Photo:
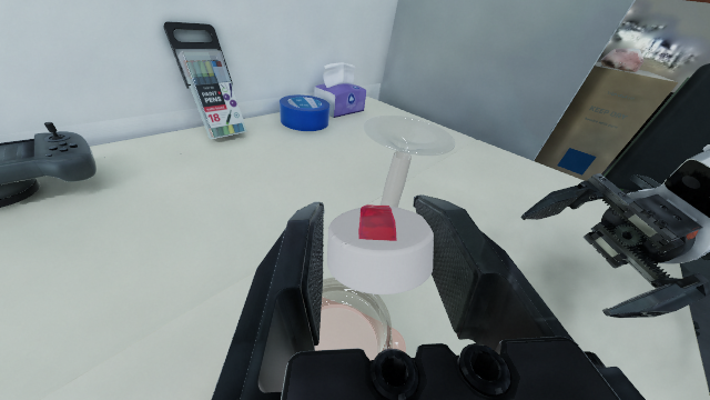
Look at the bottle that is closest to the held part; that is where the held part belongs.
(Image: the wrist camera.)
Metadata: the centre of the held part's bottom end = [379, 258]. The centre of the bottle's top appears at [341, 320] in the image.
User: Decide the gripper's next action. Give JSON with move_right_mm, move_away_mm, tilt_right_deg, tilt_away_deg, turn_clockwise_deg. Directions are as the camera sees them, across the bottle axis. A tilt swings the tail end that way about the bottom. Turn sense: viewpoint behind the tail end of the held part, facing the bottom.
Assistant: {"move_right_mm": -7.9, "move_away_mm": -22.6, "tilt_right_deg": 12, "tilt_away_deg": -15, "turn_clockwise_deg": 0}

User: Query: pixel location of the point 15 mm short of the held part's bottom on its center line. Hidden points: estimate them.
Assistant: [380, 223]

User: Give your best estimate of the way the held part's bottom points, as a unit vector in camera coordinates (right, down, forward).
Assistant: [0.02, 0.93, 0.35]

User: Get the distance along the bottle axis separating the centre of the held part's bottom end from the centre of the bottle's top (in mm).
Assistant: 9.8 mm

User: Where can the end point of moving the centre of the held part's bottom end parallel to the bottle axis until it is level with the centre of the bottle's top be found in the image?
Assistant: [375, 273]

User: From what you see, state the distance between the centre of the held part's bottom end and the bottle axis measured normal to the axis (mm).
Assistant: 23.9 mm
